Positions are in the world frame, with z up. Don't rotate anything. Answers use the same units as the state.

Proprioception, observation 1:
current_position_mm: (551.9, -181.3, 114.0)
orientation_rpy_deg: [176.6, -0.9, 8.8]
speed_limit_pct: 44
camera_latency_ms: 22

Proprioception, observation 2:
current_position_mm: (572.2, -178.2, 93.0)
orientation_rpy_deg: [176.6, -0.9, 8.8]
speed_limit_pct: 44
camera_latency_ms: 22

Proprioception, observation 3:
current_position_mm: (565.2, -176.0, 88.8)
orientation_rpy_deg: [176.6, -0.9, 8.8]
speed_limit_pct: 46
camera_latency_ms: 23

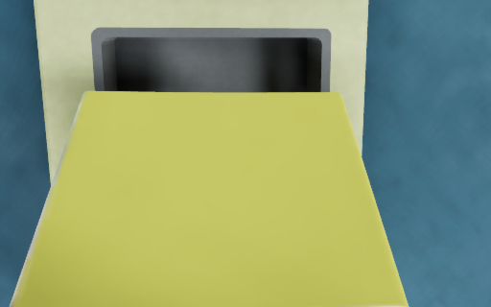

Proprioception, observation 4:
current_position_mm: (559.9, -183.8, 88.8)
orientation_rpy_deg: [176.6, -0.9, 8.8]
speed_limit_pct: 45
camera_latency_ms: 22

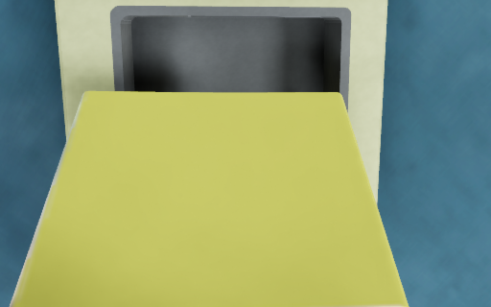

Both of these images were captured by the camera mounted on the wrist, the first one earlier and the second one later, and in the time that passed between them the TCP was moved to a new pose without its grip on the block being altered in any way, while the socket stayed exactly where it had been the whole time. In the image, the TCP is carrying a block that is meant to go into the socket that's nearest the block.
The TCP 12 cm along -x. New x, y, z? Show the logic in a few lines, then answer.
Now at (559.9, -183.8, 88.8)
Move by (-120.0, 0.0, 0.0)
x: 559.9 - 120.0 = 439.9
y: -183.8 + 0.0 = -183.8
z: 88.8 + 0.0 = 88.8
So: (439.9, -183.8, 88.8)
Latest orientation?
[176.6, -0.9, 8.8]
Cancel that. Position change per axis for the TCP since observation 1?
(8.0, -2.5, -25.2)
